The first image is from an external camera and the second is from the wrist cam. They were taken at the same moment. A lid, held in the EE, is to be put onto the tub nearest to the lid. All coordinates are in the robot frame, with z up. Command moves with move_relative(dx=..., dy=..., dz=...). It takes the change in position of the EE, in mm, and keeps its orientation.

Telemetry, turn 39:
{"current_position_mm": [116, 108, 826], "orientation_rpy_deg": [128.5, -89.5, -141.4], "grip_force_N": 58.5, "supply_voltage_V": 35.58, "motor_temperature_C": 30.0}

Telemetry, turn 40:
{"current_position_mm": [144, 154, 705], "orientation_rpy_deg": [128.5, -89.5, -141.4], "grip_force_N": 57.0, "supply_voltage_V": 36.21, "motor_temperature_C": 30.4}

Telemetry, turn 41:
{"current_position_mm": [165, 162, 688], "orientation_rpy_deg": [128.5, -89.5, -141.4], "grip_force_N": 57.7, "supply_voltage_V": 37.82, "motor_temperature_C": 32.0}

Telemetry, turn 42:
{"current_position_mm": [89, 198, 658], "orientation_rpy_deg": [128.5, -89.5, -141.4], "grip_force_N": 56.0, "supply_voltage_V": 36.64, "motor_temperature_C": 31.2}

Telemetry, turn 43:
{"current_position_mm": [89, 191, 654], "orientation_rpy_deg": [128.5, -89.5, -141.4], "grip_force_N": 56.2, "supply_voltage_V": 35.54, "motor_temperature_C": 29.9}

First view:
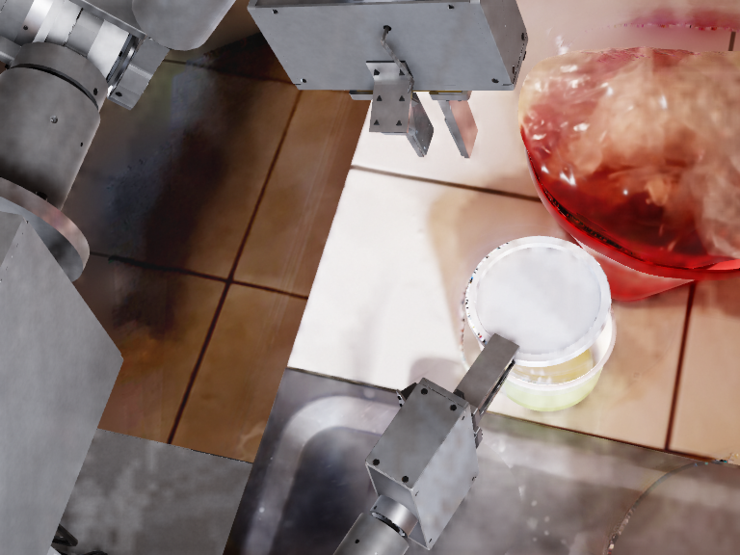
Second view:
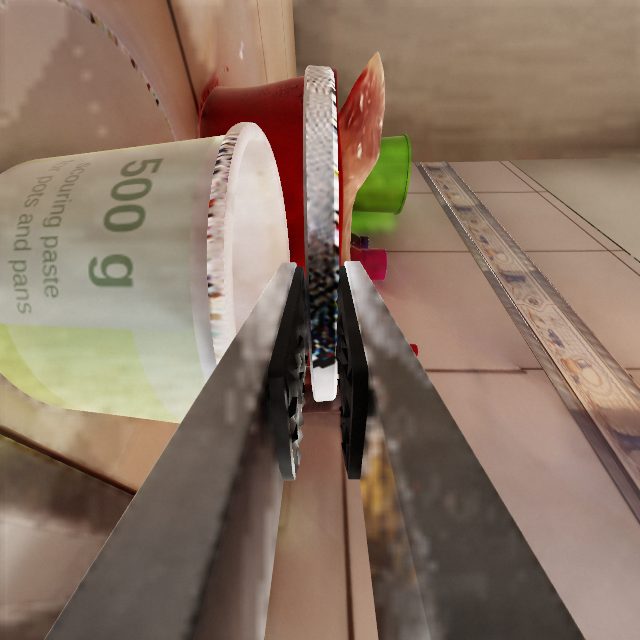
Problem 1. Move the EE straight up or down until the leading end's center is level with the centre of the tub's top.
move_relative(dx=0, dy=0, dz=-17)

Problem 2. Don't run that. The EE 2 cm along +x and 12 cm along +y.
move_relative(dx=20, dy=120, dz=0)

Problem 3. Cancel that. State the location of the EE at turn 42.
[89, 198, 658]
